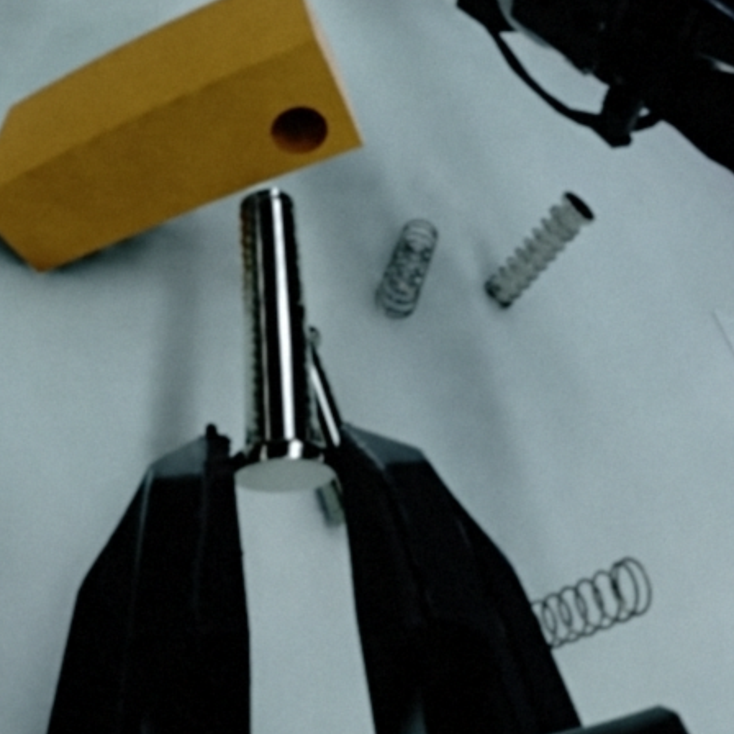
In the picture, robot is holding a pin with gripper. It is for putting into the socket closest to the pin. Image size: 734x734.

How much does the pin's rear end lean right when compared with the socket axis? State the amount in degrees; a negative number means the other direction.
-1
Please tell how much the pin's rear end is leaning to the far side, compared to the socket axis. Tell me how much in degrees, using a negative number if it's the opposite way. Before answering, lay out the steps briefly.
If it were straight, the pin would be seen about 40° from end-on
It's seen about 46° from end-on
Its rear end leans 46 - 40 = 6° to the far side, so its leading end points to the near side
Answer: 6
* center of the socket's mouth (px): [299, 131]
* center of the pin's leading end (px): [267, 206]
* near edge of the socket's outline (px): [296, 107]
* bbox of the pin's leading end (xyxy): [238, 186, 295, 225]
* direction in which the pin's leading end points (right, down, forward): [0.00, -0.83, 0.55]
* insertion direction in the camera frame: [0.00, -0.77, 0.64]
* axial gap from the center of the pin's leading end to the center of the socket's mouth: 27.0 mm
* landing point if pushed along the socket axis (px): [260, 134]
